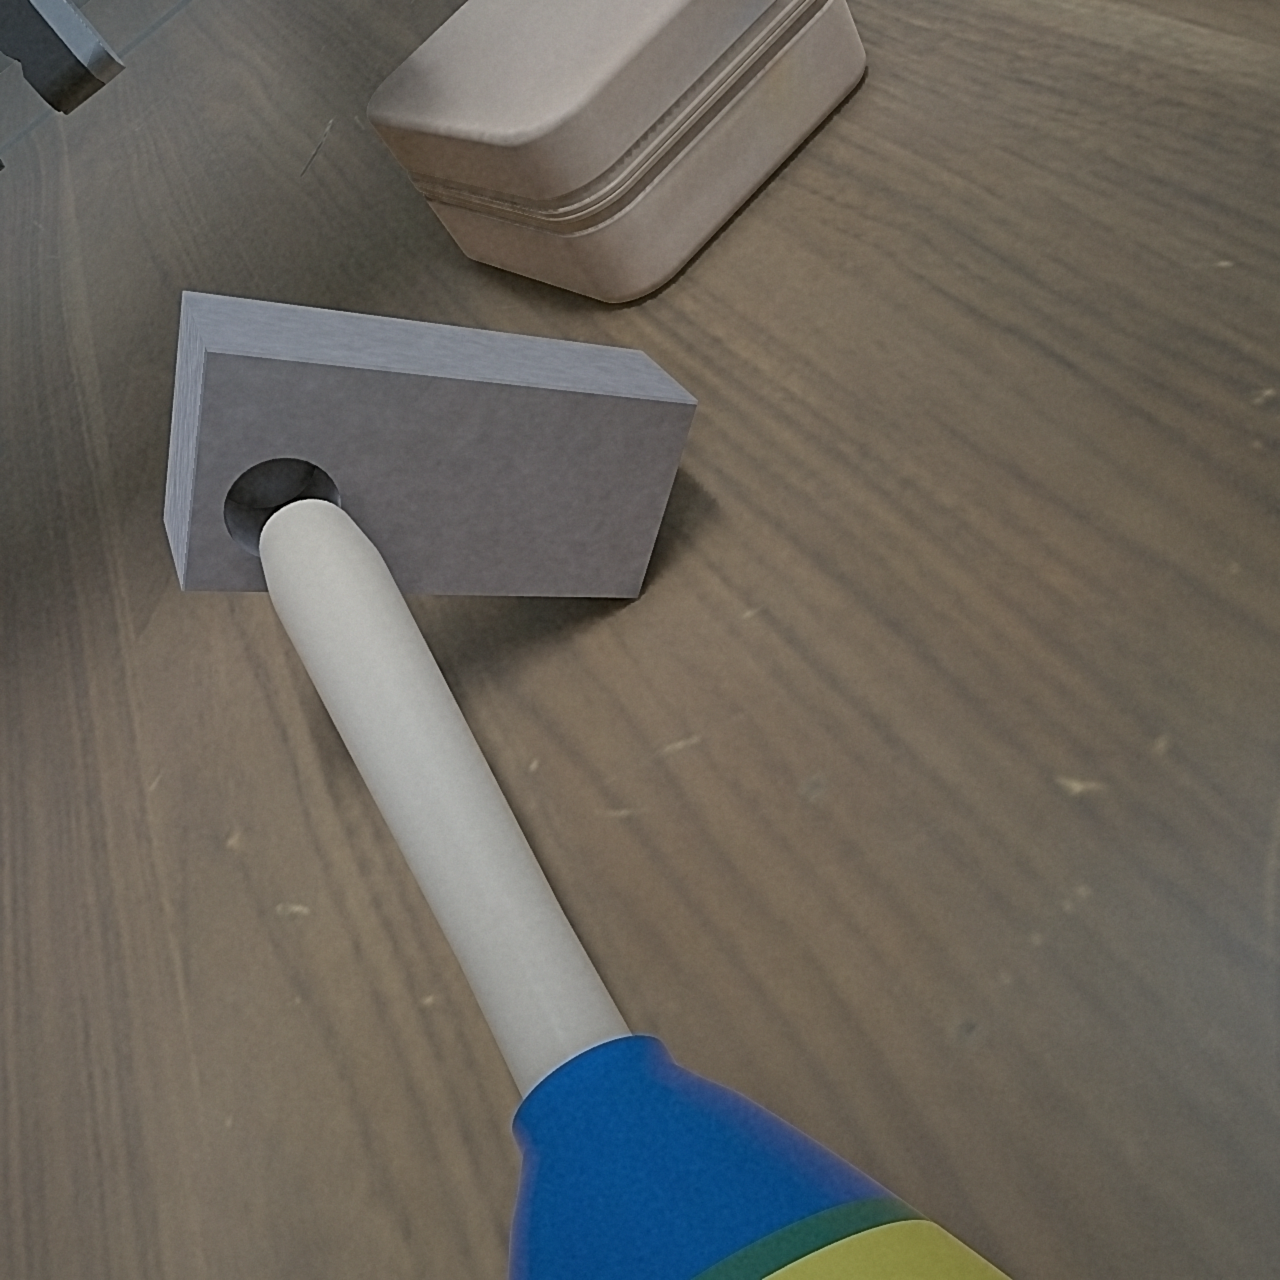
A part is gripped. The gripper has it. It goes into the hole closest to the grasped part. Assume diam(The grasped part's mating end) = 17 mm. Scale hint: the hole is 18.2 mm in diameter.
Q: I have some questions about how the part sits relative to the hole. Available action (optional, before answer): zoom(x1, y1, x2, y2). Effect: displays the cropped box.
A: zoom(70, 430, 460, 820)
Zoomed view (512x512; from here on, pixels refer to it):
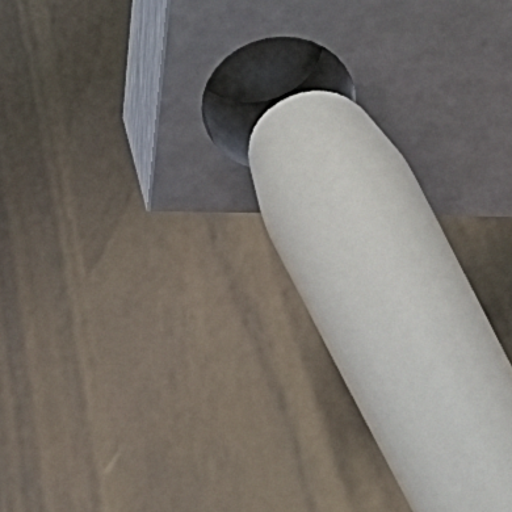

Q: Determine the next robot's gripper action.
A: Tilt the part's rear end 2.2° to the left and 5.4° nearer to the camera, pivoting on its leading end. Shift the part 0.001 m to the left. Then guide it straight in.

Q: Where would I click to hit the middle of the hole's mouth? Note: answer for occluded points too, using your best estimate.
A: (280, 105)

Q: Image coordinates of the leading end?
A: (305, 133)

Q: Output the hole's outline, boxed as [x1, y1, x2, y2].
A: [201, 36, 355, 170]

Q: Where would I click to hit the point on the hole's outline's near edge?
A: (253, 41)

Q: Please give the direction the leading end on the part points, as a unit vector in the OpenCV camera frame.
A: [-0.46, -0.60, 0.66]

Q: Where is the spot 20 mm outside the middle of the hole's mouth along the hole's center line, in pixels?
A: (314, 188)

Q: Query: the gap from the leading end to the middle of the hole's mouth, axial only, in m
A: 0.008

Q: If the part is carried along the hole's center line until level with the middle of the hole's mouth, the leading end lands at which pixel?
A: (291, 100)
